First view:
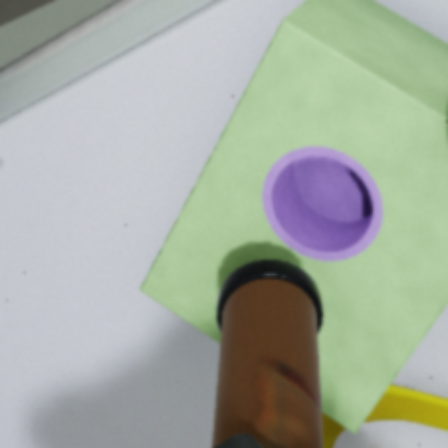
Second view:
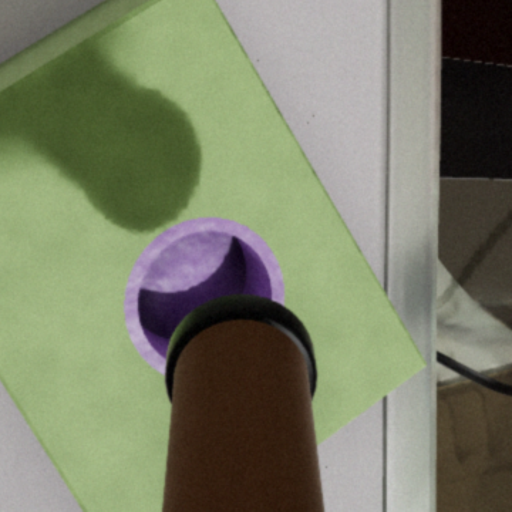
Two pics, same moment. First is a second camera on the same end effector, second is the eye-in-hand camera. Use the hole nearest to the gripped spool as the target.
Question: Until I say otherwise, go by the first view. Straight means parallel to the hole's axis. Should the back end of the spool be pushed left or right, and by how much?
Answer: Left, 19°
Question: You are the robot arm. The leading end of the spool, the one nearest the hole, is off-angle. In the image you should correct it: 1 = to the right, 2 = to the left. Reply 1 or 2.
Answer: 1
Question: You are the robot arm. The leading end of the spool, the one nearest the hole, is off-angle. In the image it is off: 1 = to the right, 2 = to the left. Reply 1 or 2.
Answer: 2
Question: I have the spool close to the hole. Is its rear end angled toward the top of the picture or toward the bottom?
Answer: Bottom
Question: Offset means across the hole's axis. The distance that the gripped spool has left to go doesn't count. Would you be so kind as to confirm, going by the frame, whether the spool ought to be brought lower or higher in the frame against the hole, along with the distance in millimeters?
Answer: Higher, 4.1 mm
